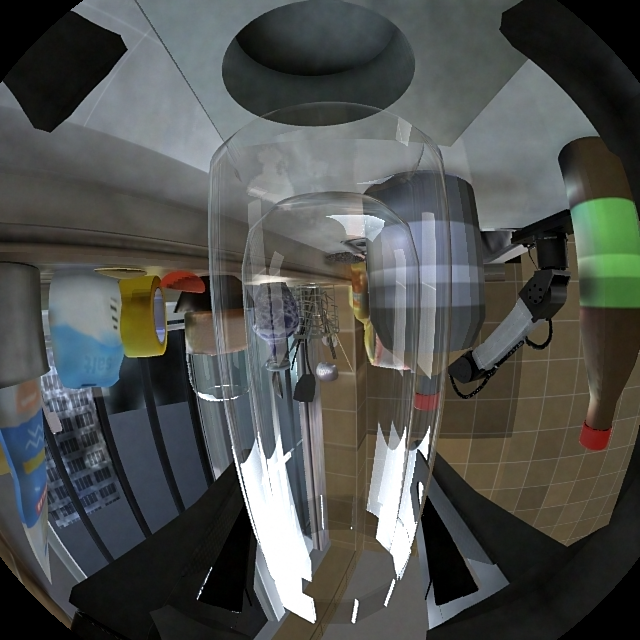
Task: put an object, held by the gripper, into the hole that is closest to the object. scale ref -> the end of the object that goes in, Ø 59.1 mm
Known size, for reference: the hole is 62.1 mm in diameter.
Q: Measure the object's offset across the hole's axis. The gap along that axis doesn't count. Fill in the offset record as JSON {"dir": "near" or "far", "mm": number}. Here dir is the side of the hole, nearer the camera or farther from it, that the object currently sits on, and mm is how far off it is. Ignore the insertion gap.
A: {"dir": "near", "mm": 2.7}
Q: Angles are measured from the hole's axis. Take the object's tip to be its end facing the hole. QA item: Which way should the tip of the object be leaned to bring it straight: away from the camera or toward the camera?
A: The tip should be leaned 5° away from the camera.
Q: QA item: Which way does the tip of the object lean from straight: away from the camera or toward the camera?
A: The tip leans 5° toward the camera.
